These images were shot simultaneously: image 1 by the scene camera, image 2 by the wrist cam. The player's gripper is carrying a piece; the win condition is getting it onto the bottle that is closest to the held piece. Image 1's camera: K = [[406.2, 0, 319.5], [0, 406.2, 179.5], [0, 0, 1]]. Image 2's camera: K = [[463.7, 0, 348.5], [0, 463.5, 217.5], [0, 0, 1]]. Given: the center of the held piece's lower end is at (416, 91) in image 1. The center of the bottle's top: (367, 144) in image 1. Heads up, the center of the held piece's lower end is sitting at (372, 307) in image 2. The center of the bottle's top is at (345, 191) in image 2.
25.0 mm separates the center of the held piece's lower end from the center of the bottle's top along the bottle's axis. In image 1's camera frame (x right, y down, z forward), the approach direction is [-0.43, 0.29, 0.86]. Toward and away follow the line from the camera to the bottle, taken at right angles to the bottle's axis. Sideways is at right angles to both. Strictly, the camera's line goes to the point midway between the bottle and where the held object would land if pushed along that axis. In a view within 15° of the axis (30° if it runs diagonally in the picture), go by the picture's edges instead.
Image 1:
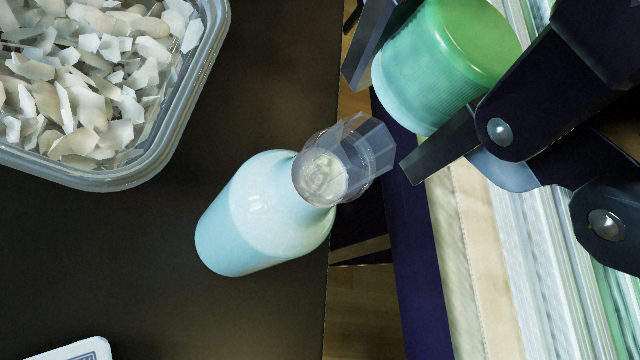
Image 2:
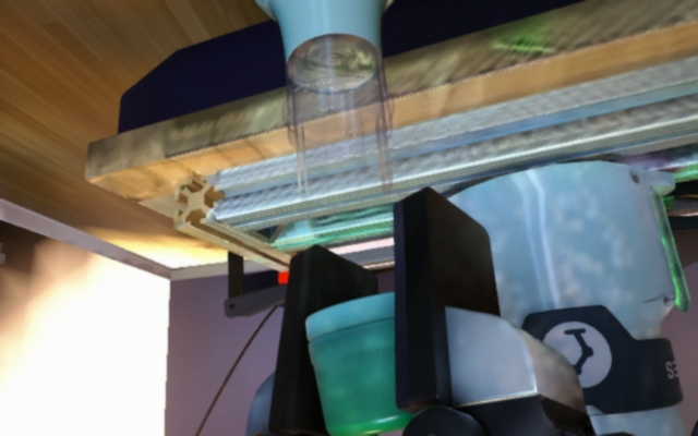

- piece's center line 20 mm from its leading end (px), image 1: (480, 32)
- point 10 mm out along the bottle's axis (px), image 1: (386, 130)
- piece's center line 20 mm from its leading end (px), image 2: (396, 419)
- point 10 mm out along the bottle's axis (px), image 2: (350, 236)
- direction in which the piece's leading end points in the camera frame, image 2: [-0.20, -0.92, 0.34]
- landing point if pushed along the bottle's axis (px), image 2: (359, 186)
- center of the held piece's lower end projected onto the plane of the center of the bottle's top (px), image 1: (362, 132)
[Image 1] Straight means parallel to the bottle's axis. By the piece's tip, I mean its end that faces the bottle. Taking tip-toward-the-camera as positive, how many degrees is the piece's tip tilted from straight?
5 degrees
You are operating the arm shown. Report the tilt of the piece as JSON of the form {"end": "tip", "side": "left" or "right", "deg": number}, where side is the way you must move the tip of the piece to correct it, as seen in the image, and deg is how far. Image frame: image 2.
{"end": "tip", "side": "right", "deg": 6}
